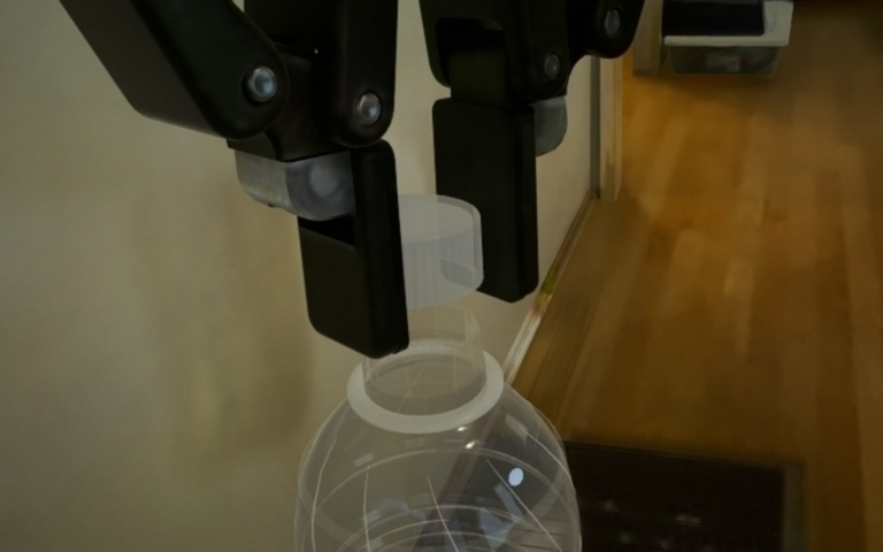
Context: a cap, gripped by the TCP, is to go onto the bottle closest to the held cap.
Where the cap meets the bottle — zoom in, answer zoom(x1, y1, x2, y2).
zoom(290, 190, 510, 410)
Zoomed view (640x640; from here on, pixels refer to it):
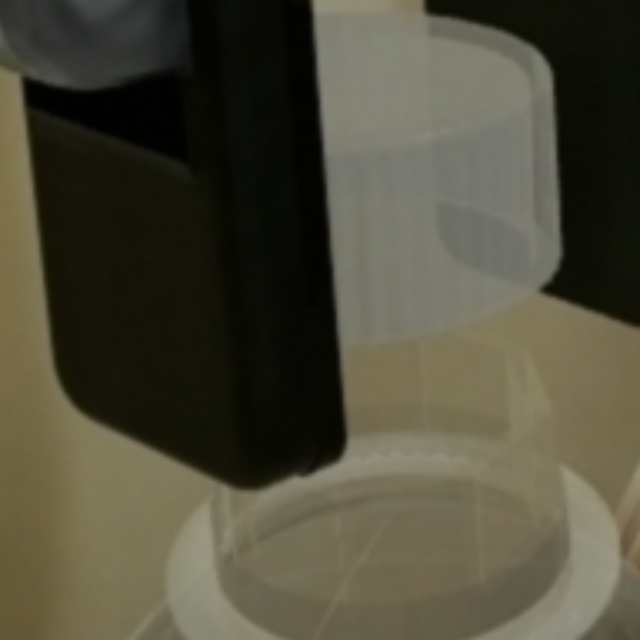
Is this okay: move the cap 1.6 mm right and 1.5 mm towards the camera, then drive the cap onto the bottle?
Not yet. Swing the cap's tail end 6.8 degrees towards the camera, pivoting on its leading end. Then make that move, and slide it straight on.
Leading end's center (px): (342,262)
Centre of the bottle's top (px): (379,400)
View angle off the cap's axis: 68.5 degrees
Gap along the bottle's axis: 10.1 mm
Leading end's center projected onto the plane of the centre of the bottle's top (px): (354,391)
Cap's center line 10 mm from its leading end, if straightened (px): (330,127)
